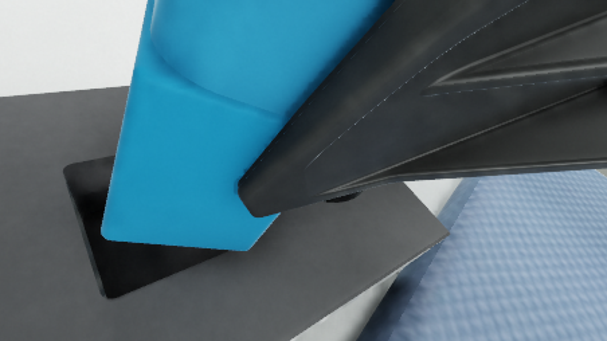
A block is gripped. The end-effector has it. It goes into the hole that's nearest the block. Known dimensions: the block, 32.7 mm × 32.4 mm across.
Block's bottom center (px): [185, 188]
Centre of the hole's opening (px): [164, 202]
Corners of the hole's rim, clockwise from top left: [60, 165], [203, 138], [263, 236], [103, 303]
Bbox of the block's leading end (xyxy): [98, 126, 251, 252]
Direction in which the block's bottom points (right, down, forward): [-0.48, 0.58, 0.66]
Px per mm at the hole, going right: 4.2
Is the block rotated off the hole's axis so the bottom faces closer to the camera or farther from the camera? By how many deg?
0°
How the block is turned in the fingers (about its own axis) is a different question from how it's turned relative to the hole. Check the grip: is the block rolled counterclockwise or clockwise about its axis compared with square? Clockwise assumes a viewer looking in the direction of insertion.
Clockwise
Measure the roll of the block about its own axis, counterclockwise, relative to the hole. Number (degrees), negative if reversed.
-23
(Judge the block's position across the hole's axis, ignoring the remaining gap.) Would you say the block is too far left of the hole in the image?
No
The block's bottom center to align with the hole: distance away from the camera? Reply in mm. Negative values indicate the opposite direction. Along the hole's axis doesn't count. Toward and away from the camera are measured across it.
-0.5
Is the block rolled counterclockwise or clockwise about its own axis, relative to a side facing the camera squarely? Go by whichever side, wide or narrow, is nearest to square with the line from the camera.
Counterclockwise
